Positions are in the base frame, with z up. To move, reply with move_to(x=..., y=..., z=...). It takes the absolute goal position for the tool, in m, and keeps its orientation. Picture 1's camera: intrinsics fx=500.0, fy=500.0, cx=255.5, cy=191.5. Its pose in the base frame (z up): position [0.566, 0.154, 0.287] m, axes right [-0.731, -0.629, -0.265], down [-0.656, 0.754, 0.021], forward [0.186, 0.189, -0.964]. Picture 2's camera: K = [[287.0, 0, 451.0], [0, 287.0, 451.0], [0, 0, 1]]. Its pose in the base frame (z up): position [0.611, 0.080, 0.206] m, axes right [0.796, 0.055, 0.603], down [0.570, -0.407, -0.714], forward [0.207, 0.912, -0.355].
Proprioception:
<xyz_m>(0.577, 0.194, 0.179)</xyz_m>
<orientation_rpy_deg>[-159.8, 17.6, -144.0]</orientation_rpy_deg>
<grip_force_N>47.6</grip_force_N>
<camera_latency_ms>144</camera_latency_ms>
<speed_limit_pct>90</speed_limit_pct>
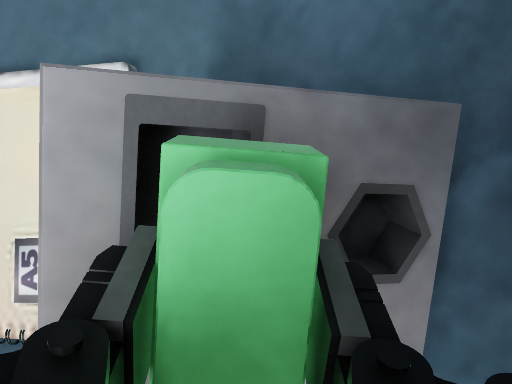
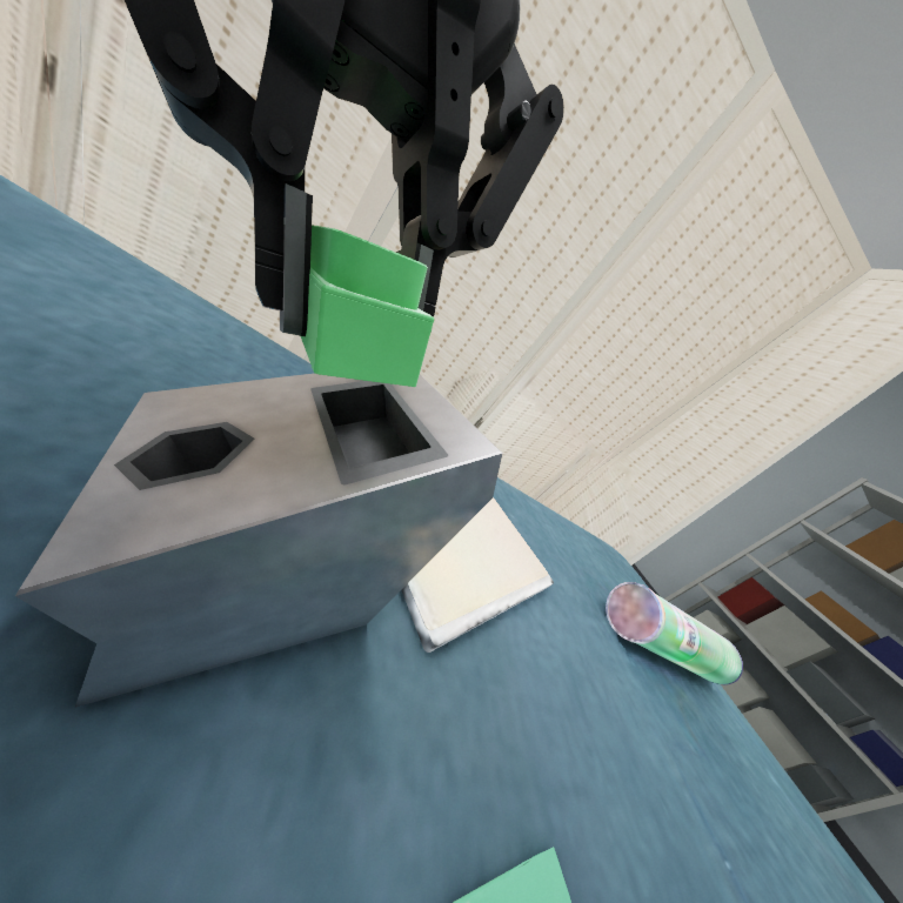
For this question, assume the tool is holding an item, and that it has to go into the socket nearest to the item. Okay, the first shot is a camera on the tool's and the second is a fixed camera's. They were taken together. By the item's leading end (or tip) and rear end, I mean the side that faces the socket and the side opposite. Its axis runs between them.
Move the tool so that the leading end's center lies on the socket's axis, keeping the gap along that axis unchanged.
move_to(x=0.580, y=0.197, z=0.182)
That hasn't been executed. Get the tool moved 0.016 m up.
move_to(x=0.577, y=0.194, z=0.195)
